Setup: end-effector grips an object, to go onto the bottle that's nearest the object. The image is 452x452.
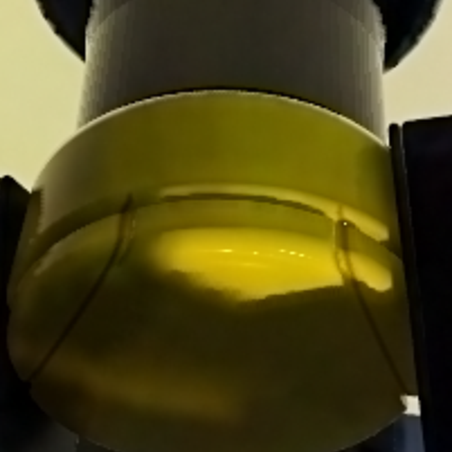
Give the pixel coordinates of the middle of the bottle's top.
(229, 182)

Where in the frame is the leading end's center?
(226, 225)

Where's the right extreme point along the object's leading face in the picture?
(421, 232)

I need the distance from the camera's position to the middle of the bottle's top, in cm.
12.8 cm

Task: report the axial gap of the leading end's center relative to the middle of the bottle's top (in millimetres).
4

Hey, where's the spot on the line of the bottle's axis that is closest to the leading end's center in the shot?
(227, 214)

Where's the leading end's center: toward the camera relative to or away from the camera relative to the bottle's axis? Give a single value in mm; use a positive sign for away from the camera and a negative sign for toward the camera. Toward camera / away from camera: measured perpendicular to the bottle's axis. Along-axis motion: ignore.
+2

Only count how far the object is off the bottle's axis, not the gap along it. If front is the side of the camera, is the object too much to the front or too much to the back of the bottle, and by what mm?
Too much to the back, 2 mm.

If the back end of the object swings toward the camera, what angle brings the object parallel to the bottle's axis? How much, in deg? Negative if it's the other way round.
-7

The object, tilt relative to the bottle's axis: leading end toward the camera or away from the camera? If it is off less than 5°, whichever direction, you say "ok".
Away
